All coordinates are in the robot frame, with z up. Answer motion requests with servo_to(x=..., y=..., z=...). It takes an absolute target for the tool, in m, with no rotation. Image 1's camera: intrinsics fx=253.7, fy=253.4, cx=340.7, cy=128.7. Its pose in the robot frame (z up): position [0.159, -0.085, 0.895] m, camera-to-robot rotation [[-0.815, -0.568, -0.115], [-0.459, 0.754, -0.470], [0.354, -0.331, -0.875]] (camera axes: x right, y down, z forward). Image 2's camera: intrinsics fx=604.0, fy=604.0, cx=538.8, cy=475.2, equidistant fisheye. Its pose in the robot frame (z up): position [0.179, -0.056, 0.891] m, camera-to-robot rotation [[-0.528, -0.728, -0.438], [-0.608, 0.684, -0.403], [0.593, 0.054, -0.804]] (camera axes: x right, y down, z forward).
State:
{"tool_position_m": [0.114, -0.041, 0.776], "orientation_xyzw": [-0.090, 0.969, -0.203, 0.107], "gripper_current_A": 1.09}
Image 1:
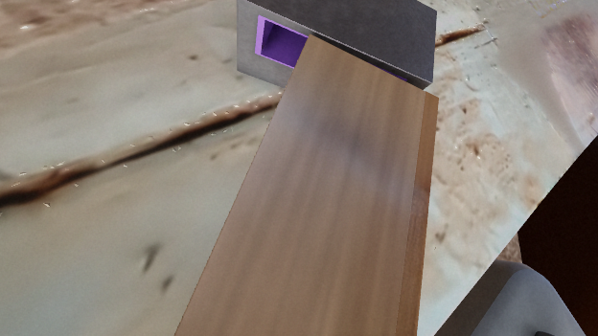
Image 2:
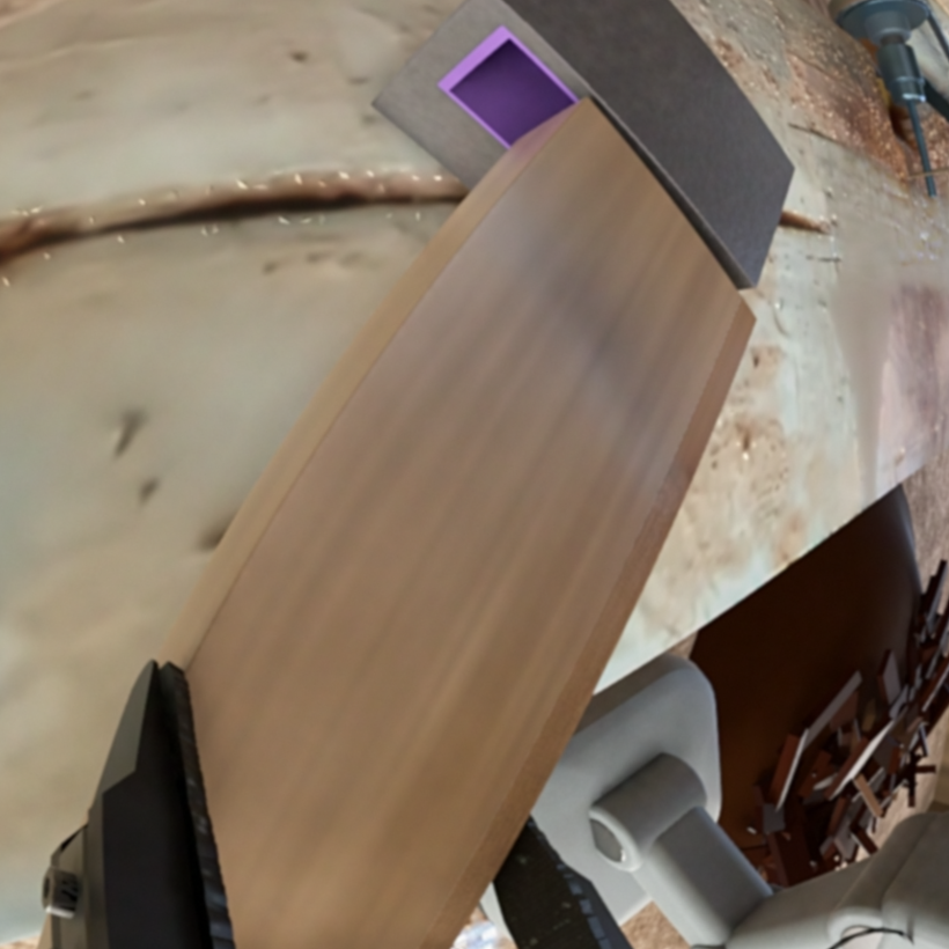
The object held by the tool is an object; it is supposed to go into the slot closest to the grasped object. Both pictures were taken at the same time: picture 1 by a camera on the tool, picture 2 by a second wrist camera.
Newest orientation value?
[-0.090, 0.969, -0.203, 0.107]

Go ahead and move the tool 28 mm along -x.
servo_to(x=0.086, y=-0.041, z=0.776)

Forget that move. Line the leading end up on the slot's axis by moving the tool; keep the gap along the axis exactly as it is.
servo_to(x=0.135, y=-0.034, z=0.769)
